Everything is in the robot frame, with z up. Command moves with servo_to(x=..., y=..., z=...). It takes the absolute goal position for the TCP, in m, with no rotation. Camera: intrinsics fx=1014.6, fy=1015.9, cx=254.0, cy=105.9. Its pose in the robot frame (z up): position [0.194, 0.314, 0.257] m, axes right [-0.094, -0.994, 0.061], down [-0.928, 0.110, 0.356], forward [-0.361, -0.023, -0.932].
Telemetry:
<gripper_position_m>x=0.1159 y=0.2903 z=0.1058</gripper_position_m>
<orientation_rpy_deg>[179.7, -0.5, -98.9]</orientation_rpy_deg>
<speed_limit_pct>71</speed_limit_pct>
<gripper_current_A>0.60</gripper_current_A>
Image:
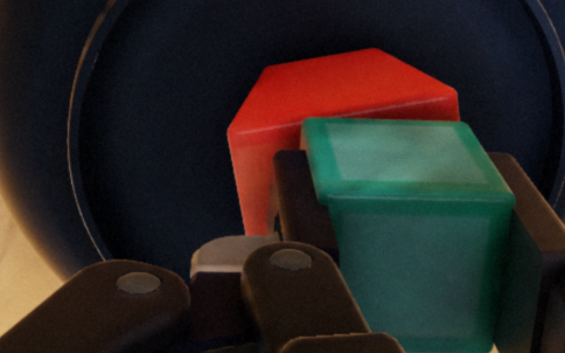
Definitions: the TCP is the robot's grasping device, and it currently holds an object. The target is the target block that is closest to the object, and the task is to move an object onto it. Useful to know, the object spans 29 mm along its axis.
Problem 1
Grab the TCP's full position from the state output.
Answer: x=0.1159 y=0.2903 z=0.1058

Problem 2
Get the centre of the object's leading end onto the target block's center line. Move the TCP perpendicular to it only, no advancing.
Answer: servo_to(x=0.1116, y=0.2941, z=0.1058)

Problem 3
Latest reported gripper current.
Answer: 0.60 A
